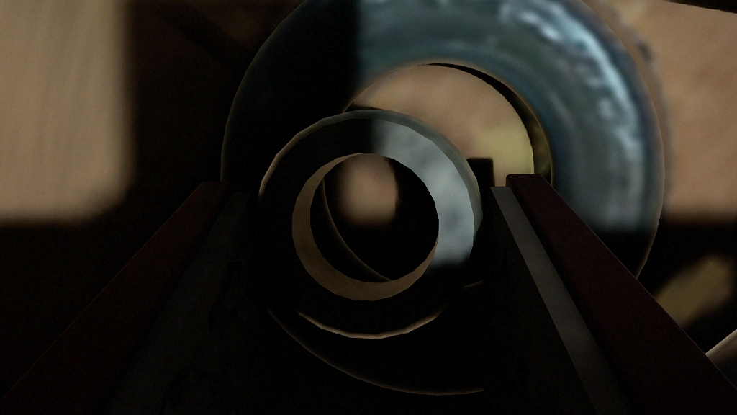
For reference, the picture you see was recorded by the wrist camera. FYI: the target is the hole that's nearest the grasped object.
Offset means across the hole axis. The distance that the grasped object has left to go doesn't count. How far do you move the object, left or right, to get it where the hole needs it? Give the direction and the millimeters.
7 mm right
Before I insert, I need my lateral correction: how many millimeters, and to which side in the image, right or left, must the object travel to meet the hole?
7 mm, right
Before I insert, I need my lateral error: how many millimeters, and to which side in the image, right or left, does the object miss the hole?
7 mm, left
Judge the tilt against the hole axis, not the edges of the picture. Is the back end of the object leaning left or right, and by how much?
Left, 2.4°
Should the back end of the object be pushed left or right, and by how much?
Right, 2.4°
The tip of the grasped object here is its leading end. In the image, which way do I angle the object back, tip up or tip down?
Tip down
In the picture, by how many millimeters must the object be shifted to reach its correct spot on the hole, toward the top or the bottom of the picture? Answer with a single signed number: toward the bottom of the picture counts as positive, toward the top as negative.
-4 mm
